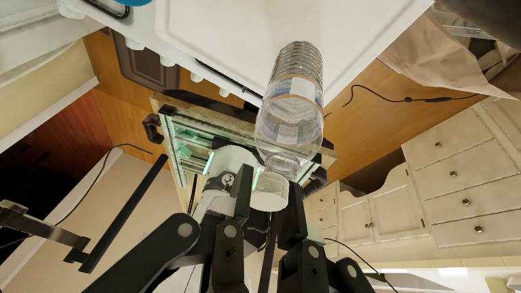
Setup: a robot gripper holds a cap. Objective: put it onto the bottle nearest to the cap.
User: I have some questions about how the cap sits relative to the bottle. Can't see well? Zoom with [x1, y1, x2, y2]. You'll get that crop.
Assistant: [210, 80, 340, 210]
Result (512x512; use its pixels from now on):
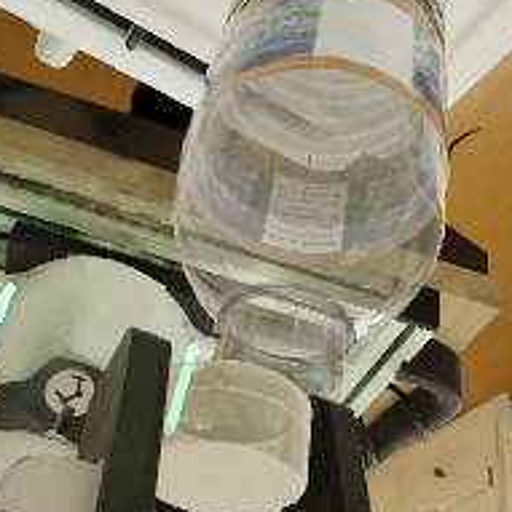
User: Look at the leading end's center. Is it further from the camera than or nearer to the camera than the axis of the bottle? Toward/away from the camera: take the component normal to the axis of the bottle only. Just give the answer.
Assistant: Nearer
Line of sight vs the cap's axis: 59 deg
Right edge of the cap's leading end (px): [310, 417]
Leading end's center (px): [226, 407]
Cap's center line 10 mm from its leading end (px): [220, 463]
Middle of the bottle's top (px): [277, 378]
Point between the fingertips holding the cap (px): [219, 396]
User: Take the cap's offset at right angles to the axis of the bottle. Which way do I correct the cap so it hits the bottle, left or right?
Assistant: right
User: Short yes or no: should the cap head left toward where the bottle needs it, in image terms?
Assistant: No
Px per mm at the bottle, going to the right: 5.2
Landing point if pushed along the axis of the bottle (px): [243, 322]
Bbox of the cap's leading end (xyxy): [142, 358, 311, 448]
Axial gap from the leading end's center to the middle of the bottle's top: 18 mm
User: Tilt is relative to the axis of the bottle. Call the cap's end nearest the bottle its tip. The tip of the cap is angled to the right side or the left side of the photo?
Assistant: It is angled to the left side.
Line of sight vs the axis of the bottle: 58 deg
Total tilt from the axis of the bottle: 5 deg
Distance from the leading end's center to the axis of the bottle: 18 mm
